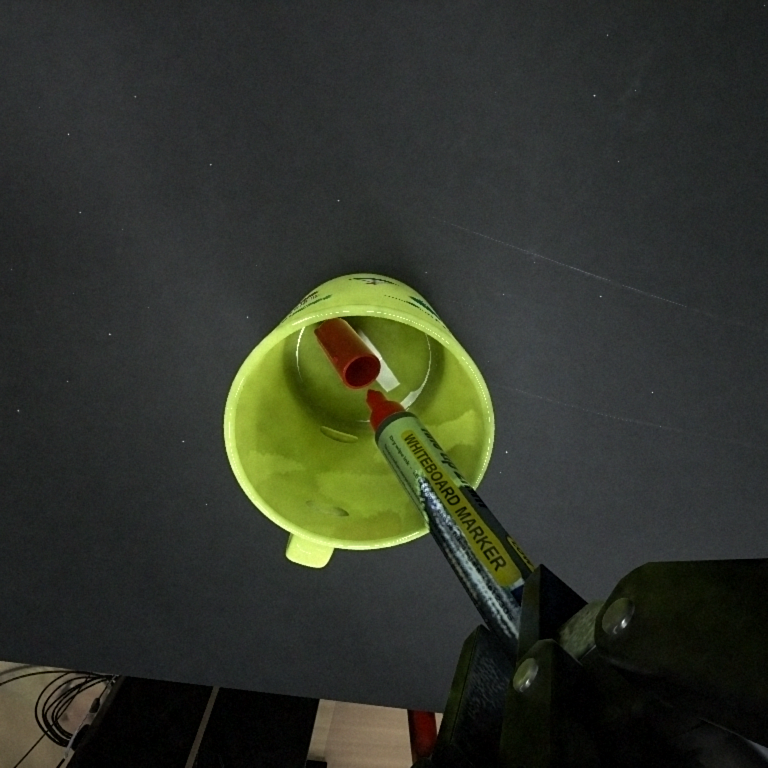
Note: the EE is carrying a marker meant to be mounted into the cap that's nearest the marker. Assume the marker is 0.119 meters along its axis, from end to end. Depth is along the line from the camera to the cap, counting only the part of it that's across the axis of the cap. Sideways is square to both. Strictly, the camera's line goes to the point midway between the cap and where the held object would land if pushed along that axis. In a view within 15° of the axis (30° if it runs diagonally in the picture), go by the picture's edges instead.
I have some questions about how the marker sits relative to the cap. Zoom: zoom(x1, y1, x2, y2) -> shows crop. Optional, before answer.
zoom(290, 320, 430, 460)
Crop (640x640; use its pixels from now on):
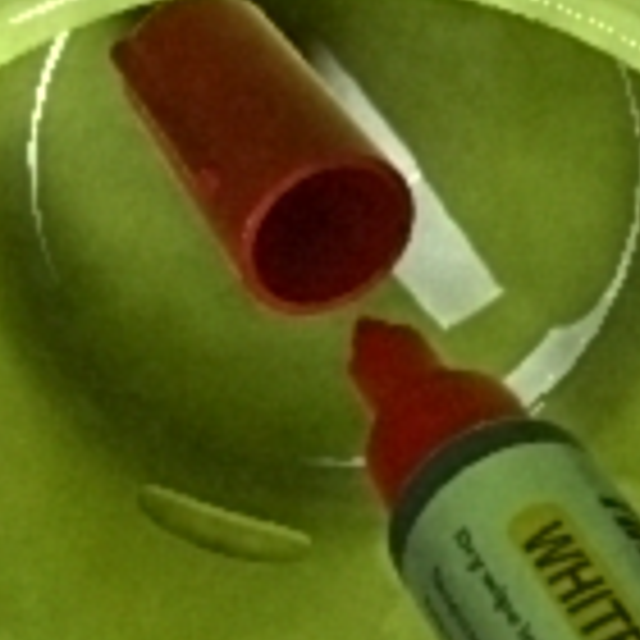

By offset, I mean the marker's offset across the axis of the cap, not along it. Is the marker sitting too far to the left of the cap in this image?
Yes

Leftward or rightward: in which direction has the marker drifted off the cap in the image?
Leftward

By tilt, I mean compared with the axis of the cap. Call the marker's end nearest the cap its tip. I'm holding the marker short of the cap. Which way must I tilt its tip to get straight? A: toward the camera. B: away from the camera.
A

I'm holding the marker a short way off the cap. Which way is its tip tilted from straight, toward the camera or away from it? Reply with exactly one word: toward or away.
away

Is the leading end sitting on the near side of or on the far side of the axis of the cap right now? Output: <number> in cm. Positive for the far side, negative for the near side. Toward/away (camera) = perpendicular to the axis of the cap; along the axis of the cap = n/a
0.05

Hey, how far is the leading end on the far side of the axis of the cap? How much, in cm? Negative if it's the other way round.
0.05

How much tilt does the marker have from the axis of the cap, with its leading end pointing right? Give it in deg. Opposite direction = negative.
1
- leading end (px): [361, 322]
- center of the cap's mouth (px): [328, 237]
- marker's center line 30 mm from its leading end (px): [505, 530]
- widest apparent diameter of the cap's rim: 163 px
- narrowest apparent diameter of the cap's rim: 119 px
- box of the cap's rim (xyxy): [253, 168, 402, 304]
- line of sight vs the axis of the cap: 43 degrees
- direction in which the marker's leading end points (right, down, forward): [-0.40, -0.53, 0.75]
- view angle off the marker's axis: 41 degrees
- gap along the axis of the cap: 1.09 cm
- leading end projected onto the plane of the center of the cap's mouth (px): [311, 254]
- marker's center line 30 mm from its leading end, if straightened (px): [521, 541]
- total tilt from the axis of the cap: 4 degrees
